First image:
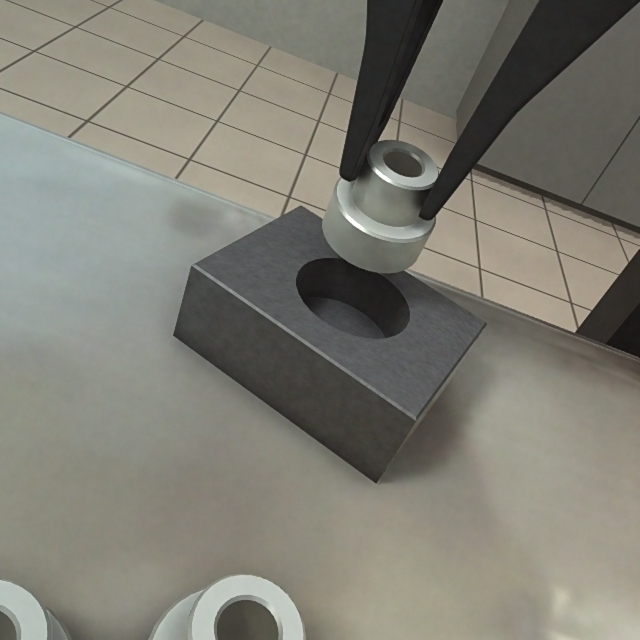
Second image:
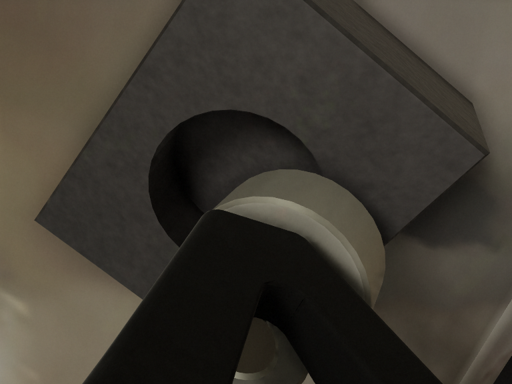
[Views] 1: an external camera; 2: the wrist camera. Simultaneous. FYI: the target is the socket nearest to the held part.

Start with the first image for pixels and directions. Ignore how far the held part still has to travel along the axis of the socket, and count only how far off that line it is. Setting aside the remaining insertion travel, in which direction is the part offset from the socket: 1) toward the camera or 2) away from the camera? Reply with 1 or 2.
2
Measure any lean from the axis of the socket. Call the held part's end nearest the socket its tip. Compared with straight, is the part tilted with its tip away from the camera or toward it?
It's tilted with its tip away from the camera.
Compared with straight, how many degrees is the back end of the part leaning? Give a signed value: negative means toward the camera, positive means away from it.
-10°
